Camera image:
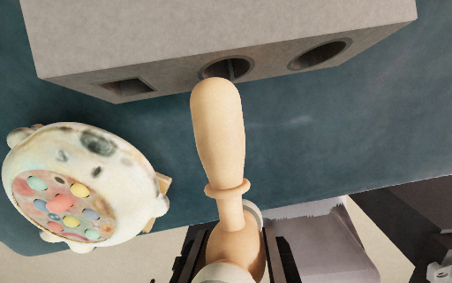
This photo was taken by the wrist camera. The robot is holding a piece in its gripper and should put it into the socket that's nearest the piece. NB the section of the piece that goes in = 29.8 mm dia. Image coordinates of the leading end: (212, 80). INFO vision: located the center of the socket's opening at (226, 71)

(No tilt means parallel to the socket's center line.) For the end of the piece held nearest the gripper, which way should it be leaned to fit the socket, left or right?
right

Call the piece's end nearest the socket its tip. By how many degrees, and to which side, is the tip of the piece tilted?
3° to the right

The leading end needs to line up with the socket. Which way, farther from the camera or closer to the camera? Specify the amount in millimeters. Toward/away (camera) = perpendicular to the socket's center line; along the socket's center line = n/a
farther, 7 mm

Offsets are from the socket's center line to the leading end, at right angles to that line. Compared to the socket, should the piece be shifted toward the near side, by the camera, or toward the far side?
Toward the far side, 7 mm.

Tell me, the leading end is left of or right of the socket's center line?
left
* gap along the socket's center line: 6 mm
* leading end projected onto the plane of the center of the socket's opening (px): (210, 70)
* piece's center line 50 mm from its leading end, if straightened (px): (228, 162)
